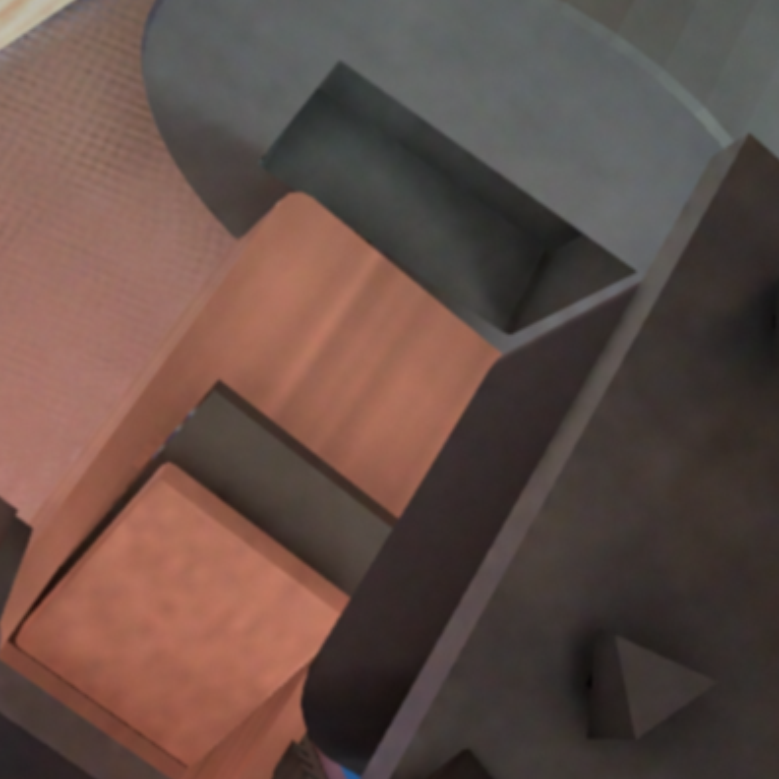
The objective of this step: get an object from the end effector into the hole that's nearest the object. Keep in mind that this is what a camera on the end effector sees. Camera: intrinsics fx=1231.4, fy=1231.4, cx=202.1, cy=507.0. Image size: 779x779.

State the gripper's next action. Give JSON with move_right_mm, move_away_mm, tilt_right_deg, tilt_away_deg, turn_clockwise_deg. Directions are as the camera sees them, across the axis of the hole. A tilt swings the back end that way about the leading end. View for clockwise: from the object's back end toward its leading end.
{"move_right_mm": 1.5, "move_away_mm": -23.1, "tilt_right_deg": 5, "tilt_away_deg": 1, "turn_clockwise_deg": -2}
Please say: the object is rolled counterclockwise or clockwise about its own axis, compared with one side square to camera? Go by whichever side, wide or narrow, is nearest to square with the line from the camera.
clockwise
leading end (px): (368, 308)
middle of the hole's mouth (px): (433, 214)
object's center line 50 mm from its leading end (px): (171, 600)
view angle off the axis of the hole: 60 deg
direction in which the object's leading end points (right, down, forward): [0.55, -0.80, 0.25]
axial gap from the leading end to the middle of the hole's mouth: 4 mm
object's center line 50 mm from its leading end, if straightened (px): (196, 617)
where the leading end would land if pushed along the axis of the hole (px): (382, 283)
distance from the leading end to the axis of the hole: 23 mm
